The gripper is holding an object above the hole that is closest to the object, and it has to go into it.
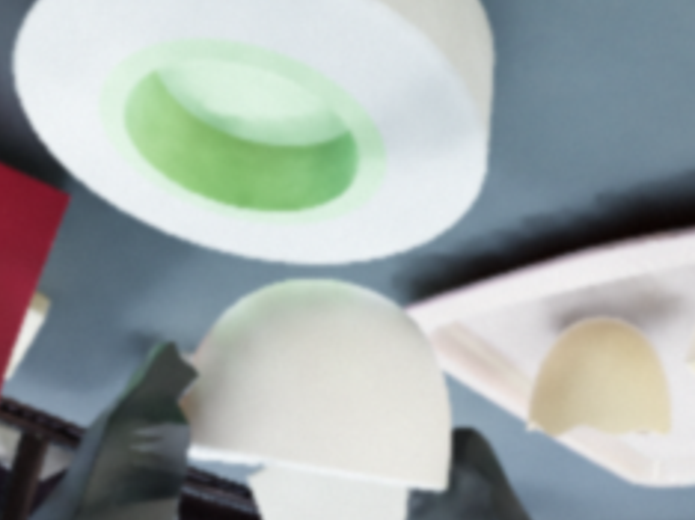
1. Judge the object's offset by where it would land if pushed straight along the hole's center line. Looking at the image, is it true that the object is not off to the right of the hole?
No
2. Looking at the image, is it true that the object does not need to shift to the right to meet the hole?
Yes
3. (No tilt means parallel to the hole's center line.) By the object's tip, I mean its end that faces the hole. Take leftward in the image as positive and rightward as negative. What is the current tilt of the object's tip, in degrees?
2.9°
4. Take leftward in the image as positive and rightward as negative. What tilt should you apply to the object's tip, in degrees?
-2.9°
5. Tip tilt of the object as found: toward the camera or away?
As found, the tip is tilted 9.8° toward the camera.
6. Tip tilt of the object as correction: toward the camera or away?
As correction, the tip should be tilted 9.8° away from the camera.
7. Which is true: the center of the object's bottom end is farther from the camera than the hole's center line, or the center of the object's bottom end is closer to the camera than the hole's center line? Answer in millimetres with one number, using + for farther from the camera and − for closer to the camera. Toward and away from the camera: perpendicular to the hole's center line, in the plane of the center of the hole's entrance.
-5.2
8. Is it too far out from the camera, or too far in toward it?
Too far in toward the camera, 5.2 mm.
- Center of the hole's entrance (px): (238, 145)
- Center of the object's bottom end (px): (336, 288)
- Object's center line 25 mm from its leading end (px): (307, 459)
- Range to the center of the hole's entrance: 12.0 cm
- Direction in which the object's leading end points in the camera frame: [0.17, -0.95, 0.27]
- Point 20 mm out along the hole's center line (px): (206, 248)
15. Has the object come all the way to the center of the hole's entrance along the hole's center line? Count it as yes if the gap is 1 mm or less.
No
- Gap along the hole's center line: 23.7 mm
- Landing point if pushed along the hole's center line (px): (362, 158)
